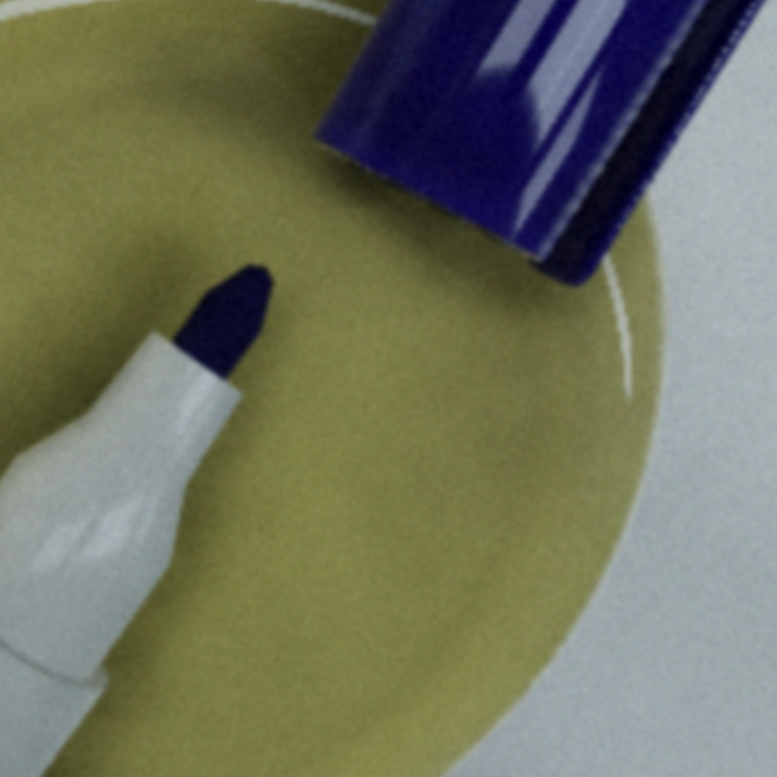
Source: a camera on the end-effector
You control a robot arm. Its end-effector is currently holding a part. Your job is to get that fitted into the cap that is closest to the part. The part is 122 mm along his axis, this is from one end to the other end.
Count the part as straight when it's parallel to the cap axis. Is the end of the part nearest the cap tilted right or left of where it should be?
right
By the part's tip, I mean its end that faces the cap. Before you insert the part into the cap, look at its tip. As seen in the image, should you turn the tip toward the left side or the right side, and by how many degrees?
The left side, 5 degrees
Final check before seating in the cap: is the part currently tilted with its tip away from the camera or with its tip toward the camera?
It is tilted with its tip 10° away from the camera.
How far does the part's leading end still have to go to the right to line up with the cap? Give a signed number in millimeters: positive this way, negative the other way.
6
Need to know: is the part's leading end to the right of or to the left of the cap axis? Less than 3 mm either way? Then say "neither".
left
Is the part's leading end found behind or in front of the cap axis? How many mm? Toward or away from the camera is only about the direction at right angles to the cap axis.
Unclear from this view: probably between 12 mm in front and 8 mm behind. A closer look or another angle would help.
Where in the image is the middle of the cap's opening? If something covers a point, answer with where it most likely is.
[423, 200]
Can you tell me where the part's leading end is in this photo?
[265, 266]
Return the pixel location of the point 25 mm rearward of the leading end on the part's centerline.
[46, 576]
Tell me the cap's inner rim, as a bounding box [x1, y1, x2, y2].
[328, 149, 522, 253]
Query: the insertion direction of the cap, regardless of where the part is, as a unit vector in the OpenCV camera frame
[0.46, -0.85, -0.28]
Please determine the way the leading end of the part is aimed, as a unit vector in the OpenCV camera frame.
[0.57, -0.81, -0.12]
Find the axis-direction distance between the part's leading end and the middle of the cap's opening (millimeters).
8 mm
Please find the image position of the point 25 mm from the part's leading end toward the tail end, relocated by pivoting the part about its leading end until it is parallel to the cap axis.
[86, 580]
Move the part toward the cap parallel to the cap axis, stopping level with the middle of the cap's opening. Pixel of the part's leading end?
[331, 151]
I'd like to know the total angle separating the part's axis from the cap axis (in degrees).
11 degrees
